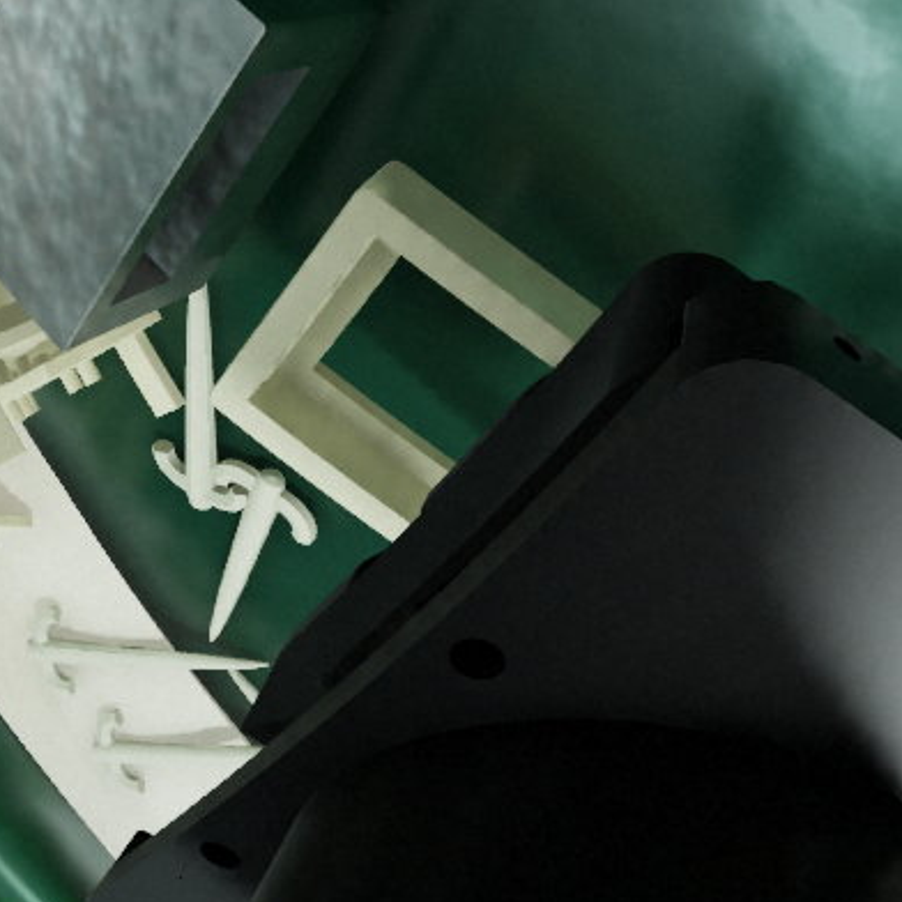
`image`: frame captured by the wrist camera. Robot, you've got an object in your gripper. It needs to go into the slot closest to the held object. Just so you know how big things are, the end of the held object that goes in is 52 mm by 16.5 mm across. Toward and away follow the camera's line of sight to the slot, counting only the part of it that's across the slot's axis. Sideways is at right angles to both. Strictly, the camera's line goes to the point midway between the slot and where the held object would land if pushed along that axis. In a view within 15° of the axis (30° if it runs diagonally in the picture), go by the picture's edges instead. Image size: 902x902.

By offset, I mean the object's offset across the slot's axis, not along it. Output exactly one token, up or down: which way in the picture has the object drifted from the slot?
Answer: down

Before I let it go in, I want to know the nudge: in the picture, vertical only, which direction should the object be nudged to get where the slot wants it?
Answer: Up

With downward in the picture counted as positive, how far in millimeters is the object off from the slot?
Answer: +0.7 mm

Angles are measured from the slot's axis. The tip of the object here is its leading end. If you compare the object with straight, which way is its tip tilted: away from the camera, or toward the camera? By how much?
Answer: Toward the camera, 7 degrees

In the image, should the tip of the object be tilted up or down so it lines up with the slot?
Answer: up

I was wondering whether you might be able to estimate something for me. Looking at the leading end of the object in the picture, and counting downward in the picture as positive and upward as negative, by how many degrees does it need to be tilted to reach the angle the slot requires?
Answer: -5°

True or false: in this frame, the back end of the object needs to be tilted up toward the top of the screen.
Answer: False
